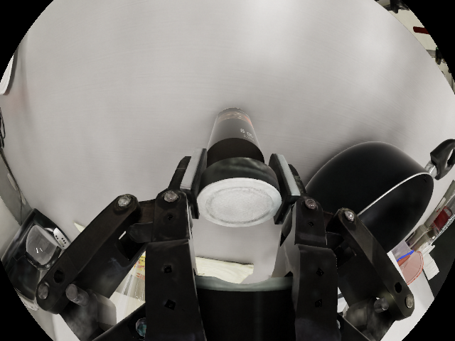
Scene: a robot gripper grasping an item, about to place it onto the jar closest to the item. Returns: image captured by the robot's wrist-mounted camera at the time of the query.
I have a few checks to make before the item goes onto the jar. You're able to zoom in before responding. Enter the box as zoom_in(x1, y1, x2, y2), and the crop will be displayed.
zoom_in(160, 120, 300, 260)
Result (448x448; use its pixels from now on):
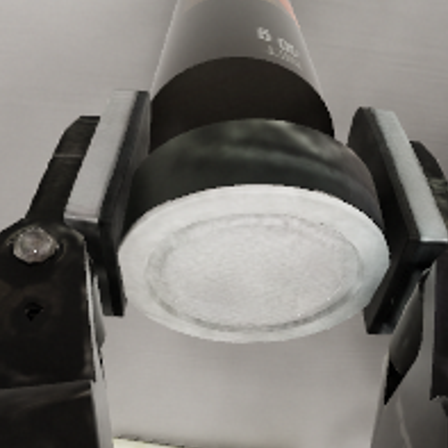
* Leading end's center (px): (251, 215)
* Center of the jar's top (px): (237, 148)
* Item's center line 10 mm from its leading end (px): (252, 267)
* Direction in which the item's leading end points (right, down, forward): [0.02, -0.71, 0.71]
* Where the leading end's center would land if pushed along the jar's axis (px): (246, 132)
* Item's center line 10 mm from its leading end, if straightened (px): (253, 258)
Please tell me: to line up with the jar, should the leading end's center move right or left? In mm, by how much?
Left, 2.0 mm
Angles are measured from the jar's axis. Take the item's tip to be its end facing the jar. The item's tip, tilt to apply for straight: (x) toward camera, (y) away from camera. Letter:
y
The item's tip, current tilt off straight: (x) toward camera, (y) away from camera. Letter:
x
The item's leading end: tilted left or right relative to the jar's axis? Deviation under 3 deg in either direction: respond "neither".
neither
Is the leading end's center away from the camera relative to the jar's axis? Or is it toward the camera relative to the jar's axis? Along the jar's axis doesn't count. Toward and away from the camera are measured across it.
Toward
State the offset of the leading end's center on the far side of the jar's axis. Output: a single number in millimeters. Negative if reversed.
-3.6
